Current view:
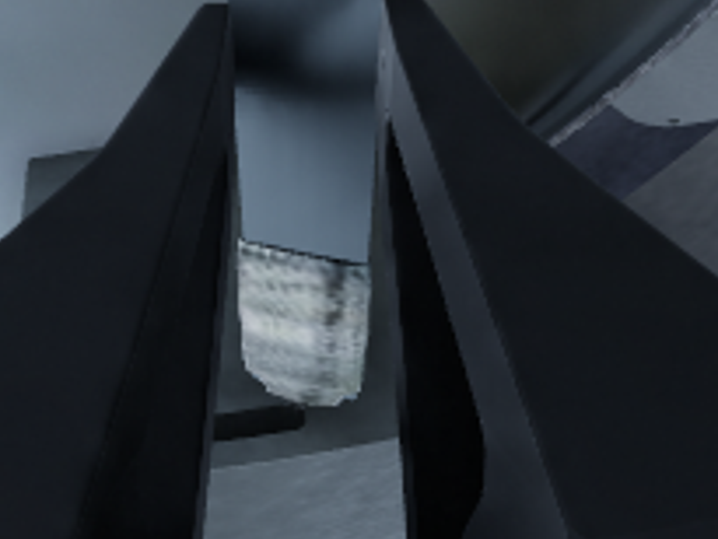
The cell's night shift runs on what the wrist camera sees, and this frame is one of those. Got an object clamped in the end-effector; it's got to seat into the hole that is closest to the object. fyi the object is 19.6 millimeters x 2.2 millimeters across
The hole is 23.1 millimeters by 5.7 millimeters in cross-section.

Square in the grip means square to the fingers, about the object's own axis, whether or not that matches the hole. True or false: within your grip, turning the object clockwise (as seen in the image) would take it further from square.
True
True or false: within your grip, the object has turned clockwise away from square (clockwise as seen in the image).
True
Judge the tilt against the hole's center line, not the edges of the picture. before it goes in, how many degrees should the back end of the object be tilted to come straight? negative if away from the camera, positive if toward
-3°
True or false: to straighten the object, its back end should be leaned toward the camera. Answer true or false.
false
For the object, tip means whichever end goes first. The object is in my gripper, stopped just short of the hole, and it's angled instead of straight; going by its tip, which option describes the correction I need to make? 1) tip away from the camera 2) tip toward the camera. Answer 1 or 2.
2
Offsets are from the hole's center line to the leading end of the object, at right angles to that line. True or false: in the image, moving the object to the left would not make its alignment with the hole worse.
True
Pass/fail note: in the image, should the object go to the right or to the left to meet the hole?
To the left
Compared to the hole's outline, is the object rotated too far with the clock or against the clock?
with
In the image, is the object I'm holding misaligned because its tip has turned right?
No
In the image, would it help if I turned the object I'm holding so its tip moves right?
Yes
